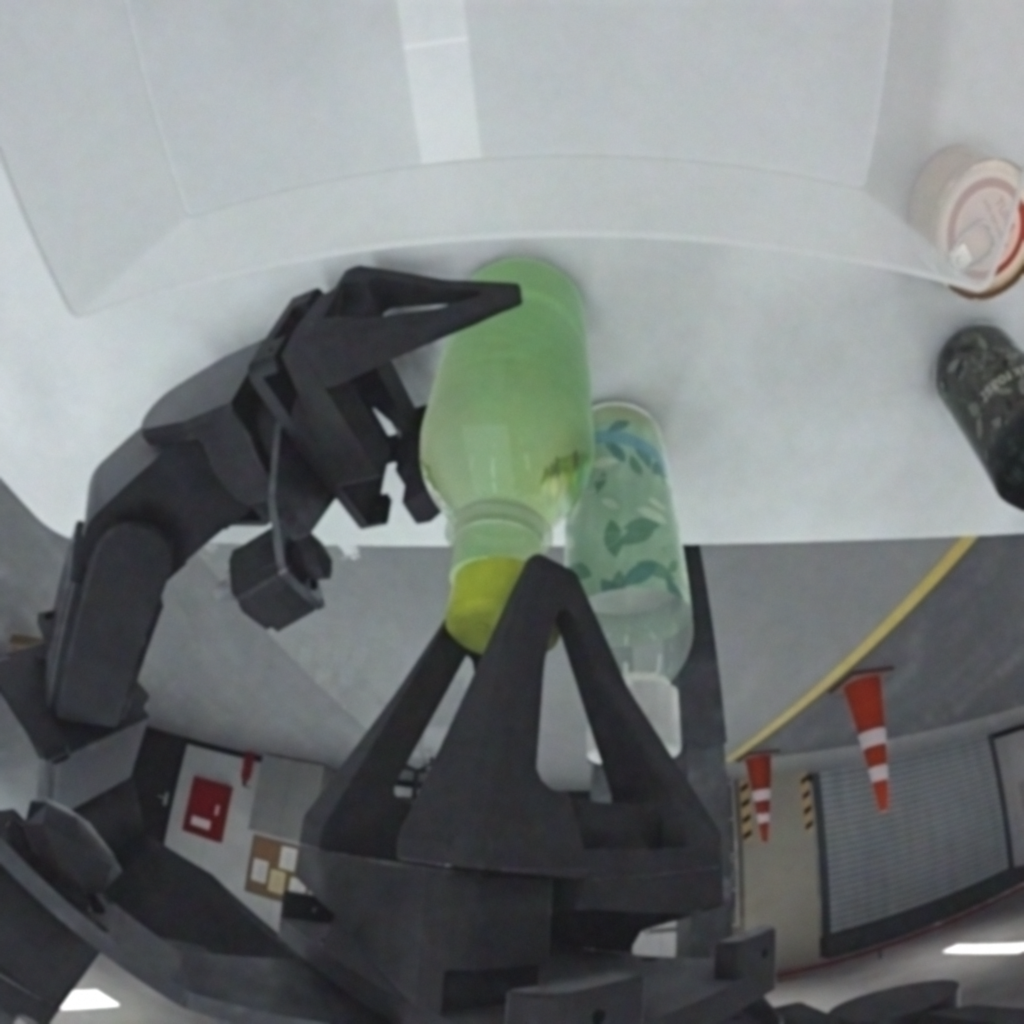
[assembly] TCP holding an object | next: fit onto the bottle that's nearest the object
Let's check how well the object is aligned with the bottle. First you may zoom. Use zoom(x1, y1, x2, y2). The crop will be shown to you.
zoom(390, 500, 610, 720)
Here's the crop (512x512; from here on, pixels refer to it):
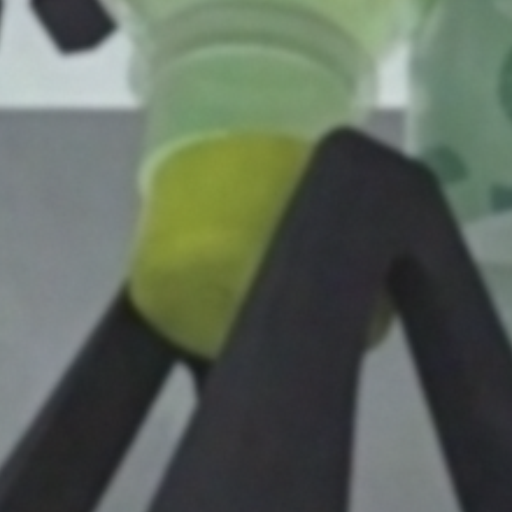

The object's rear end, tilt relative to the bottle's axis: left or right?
left

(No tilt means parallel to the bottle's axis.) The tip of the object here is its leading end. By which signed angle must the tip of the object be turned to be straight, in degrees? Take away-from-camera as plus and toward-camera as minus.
-3°

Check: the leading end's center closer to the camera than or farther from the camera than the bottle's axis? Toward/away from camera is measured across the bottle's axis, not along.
closer

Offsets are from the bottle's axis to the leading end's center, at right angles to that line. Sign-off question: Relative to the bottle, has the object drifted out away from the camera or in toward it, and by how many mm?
In toward the camera, 5.6 mm

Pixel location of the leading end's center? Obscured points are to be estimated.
(277, 212)

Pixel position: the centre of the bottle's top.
(243, 191)

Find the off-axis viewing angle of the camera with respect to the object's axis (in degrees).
57°

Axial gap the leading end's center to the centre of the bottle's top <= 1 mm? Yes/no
no

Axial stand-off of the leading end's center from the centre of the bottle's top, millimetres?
5.8 mm

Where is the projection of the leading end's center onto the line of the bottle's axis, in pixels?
(239, 232)

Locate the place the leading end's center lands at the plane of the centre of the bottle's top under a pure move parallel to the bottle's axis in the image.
(280, 169)
